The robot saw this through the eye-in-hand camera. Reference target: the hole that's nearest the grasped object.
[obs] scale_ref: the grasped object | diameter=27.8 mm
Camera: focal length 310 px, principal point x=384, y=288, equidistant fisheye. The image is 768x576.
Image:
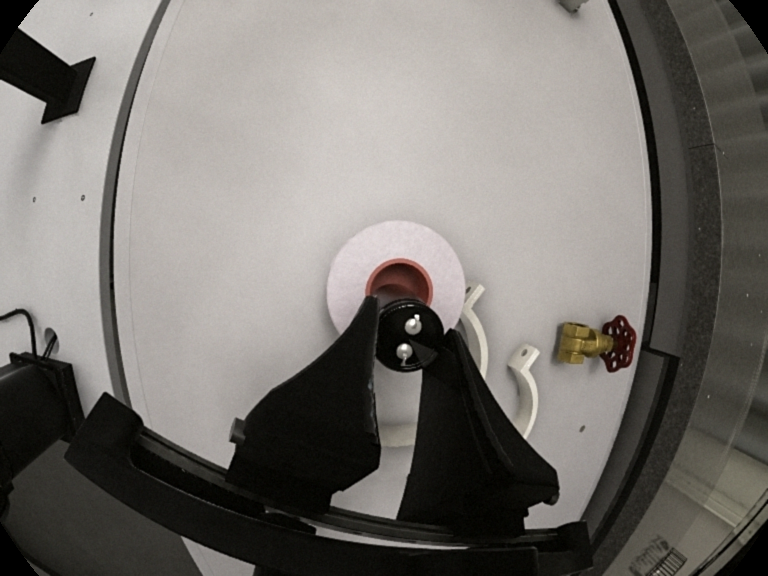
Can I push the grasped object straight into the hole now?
No. Swing the grasped object's back end 4° right and 3° up in the image, pivoting on its leading end. Move the grasped object 5.4 mm right and 7.8 mm up in the image. Then slide it straight in.
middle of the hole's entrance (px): x=400, y=293
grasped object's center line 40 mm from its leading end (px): x=406, y=336
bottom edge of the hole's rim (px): x=399, y=323
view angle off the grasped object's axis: 16°
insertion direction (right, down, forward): [-0.18, -0.12, 0.98]
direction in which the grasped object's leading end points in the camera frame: [-0.12, -0.17, 0.98]
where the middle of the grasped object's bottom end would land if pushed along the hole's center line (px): x=389, y=308
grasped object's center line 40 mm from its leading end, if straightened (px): x=413, y=330
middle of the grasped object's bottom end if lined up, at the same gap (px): x=402, y=294
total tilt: 5°
